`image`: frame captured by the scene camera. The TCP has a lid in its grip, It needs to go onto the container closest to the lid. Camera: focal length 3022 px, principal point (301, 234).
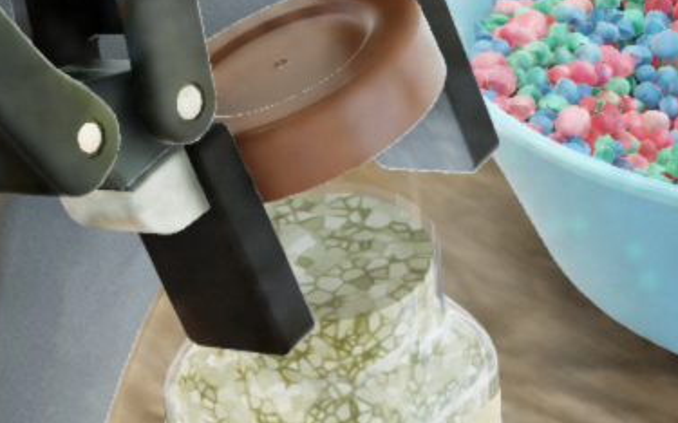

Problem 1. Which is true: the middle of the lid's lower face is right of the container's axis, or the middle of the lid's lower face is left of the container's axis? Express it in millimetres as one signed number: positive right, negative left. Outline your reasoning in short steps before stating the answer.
Bottom at (309, 124), container at (324, 248)
Gap along the axis ≈ 28.6 mm
Pushed straight on, it lands at (319, 278)
Its miss has a component of 6.3 px left
Scale that way ≈ 6.43 px/mm
Offset = 6.3 / 6.43 = 1.0 mm
Answer: -1.0
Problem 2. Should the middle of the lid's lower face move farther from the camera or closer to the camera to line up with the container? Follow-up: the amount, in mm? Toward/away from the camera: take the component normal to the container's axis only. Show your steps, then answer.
Bottom at (309, 124), container at (324, 248)
Gap along the axis ≈ 28.6 mm
Pushed straight on, it lands at (319, 278)
Its miss has a component of 29.9 px closer to the camera
Scale that way ≈ 3.79 px/mm
Offset = 29.9 / 3.79 = 7.9 mm
Answer: 7.9 mm farther
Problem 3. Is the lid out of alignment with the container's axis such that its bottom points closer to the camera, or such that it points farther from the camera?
closer
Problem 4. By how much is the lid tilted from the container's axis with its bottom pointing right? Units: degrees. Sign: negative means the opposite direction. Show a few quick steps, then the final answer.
Bottom at (309, 124)
10 mm back along its center line: (282, 68)
If it were straight, that would be at (305, 67)
The difference has a component of 23.0 px left
At about 6.79 px/mm, that's 23.0 / 6.79 = 3.4 mm
Its top leans asin(3.4 / 10) = 20° that way, so its bottom points right
Answer: 20
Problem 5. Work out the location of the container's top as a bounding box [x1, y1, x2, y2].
[208, 180, 440, 319]
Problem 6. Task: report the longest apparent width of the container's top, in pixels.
233
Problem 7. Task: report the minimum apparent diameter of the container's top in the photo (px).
137
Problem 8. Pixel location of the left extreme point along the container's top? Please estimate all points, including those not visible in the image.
(205, 256)
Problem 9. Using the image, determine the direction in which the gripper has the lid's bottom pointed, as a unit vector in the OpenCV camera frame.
[0.40, 0.81, 0.42]
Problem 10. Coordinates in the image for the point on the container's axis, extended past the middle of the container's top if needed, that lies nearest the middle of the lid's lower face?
(313, 95)
